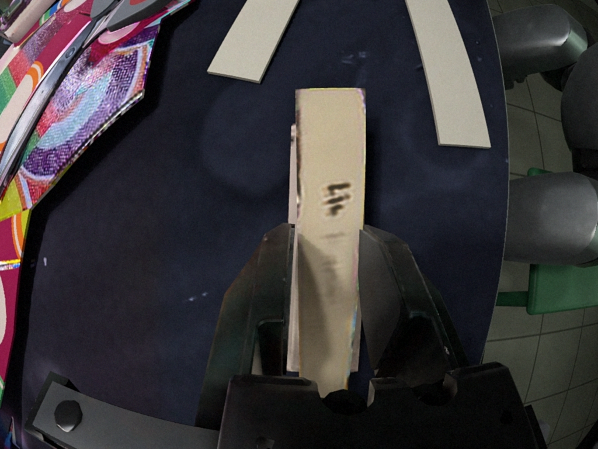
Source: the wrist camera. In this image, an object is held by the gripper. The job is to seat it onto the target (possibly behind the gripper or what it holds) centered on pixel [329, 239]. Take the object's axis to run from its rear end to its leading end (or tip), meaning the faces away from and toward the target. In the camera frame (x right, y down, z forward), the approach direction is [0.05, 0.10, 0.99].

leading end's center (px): (327, 241)
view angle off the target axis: 4°
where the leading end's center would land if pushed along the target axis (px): (325, 242)
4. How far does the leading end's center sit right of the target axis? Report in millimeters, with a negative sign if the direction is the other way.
-1.5
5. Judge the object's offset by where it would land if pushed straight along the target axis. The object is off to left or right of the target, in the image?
Left
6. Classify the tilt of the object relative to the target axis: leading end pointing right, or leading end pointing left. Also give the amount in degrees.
left, 3°
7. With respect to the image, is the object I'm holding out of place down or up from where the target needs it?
down
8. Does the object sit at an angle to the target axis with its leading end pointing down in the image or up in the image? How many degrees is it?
down, 1°
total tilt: 3°
